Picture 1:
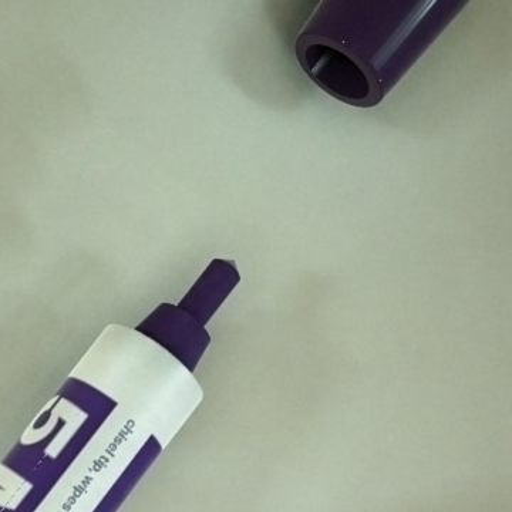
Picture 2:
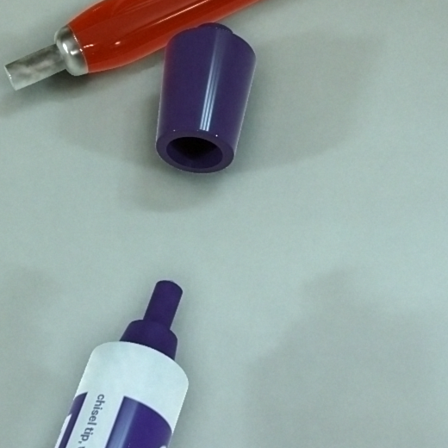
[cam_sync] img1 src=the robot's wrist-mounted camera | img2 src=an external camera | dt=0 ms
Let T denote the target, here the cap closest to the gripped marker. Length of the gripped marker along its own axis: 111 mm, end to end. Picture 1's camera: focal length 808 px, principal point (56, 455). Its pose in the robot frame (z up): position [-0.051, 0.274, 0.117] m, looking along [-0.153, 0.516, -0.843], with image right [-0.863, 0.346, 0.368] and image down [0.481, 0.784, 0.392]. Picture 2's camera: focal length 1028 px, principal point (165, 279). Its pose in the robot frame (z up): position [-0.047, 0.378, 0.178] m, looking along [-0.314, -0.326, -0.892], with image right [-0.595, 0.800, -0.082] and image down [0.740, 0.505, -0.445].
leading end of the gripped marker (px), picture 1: (234, 260)
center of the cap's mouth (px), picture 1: (336, 72)
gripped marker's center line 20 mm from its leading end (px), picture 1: (151, 367)
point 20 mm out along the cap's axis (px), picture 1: (250, 184)
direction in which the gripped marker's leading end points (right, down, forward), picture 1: [0.61, -0.78, 0.11]
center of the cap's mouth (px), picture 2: (194, 153)
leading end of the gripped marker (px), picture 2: (172, 280)
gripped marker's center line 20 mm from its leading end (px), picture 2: (138, 374)
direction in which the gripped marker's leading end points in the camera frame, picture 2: [0.29, -0.78, 0.56]
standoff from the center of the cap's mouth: 3.1 cm
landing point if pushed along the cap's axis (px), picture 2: (197, 131)
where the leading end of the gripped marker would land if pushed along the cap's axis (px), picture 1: (375, 77)
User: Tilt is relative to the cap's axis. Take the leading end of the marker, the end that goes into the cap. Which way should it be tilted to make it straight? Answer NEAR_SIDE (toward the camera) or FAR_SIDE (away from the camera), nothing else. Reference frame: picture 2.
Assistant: NEAR_SIDE
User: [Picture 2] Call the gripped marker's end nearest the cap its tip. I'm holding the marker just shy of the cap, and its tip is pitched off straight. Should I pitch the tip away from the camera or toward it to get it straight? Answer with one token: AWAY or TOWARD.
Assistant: TOWARD
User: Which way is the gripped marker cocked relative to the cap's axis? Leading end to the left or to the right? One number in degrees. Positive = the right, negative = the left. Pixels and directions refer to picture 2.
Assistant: +8
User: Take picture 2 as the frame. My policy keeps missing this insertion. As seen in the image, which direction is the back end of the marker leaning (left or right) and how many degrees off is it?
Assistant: Left, 8 degrees
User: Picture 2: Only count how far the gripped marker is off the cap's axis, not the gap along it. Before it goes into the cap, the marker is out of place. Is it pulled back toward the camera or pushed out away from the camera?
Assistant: Pulled back
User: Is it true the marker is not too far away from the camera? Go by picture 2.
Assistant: Yes
